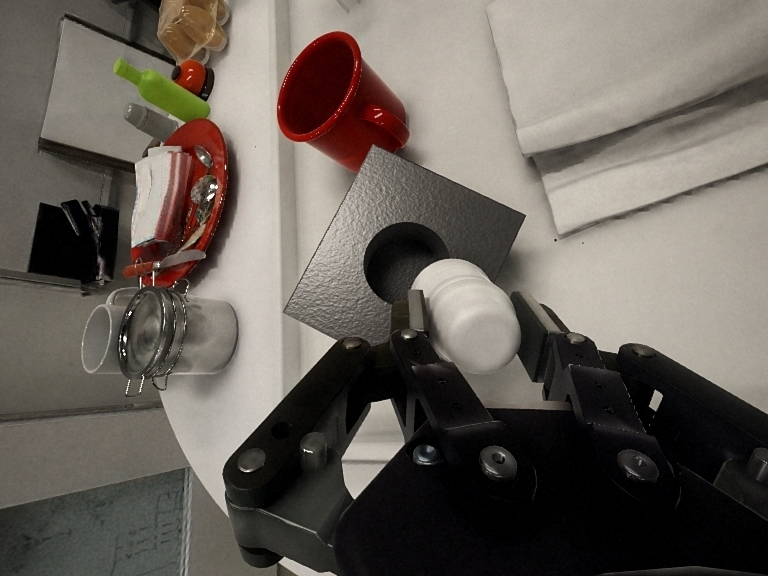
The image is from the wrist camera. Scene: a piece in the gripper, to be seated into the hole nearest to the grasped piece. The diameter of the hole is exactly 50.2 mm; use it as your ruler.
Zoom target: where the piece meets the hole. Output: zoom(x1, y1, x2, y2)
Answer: zoom(280, 120, 600, 440)
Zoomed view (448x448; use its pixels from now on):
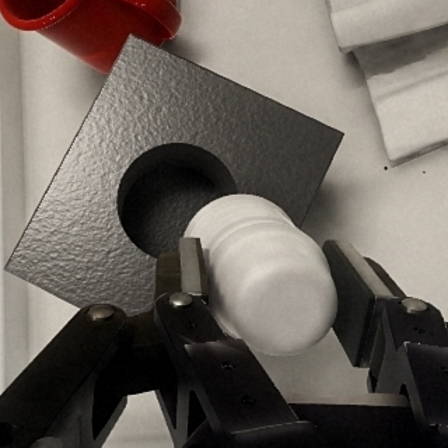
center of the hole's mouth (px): (177, 201)
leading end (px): (239, 252)
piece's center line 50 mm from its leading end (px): (266, 286)
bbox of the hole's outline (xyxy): [116, 142, 238, 262]
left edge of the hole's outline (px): (116, 201)
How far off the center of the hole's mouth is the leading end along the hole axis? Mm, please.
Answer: Can't tell exactly when looking along the axis: roughly 0 to 18 mm. A side view would settle it.
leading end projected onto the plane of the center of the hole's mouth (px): (235, 255)
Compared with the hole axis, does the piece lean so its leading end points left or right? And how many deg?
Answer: 0°
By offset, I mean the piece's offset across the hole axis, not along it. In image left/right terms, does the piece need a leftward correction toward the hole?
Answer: Yes
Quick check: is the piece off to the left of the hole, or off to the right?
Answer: It's off to the right.
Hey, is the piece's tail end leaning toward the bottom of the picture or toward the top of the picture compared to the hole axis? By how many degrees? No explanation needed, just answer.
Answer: down, 17°
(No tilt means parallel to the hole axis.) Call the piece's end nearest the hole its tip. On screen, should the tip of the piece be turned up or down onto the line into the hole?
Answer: down
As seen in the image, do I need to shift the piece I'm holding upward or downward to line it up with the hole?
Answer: upward
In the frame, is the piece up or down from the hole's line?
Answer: It's down from the line in the frame.
